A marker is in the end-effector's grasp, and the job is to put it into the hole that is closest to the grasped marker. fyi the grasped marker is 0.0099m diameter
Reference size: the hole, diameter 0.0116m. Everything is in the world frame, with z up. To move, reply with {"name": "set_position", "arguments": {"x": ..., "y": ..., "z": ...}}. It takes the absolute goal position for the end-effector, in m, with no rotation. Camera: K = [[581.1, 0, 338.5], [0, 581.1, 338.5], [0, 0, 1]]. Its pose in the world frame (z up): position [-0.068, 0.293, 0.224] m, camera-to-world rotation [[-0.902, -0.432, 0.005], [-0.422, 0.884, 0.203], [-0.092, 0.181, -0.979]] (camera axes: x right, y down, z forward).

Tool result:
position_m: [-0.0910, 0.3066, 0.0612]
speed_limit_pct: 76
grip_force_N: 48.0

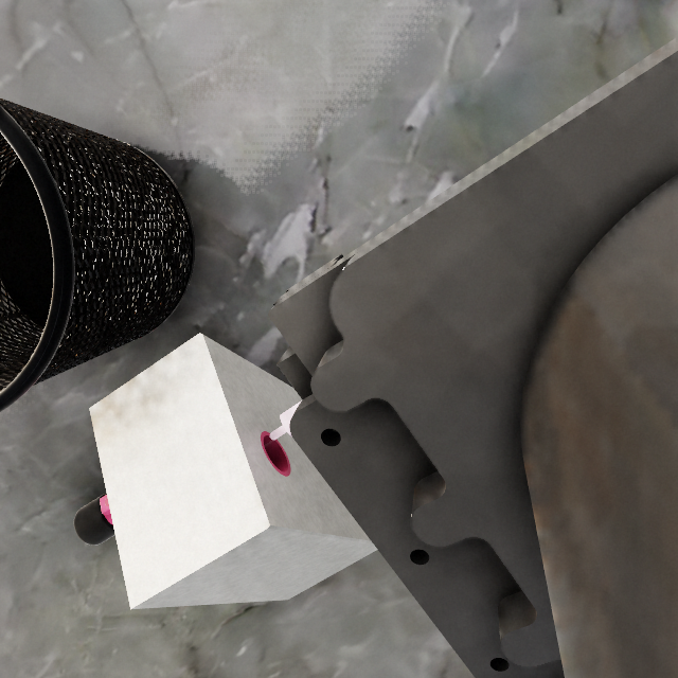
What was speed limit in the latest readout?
76%
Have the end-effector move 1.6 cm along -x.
{"name": "set_position", "arguments": {"x": -0.1070, "y": 0.3066, "z": 0.0612}}
